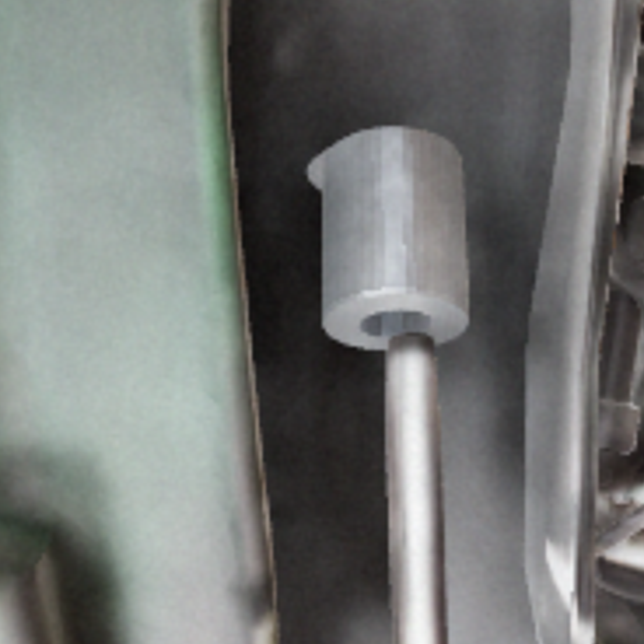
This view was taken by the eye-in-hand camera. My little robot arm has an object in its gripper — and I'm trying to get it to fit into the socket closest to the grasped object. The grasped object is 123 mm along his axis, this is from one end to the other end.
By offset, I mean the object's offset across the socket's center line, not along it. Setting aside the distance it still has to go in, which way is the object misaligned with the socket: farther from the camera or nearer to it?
Farther
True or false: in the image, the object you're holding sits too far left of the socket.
False
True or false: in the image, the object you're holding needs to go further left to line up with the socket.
True
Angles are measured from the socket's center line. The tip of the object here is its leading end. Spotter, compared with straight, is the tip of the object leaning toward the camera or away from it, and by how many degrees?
Toward the camera, 7.6°
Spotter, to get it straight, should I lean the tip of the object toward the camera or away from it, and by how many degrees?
Away from the camera, 7.6°
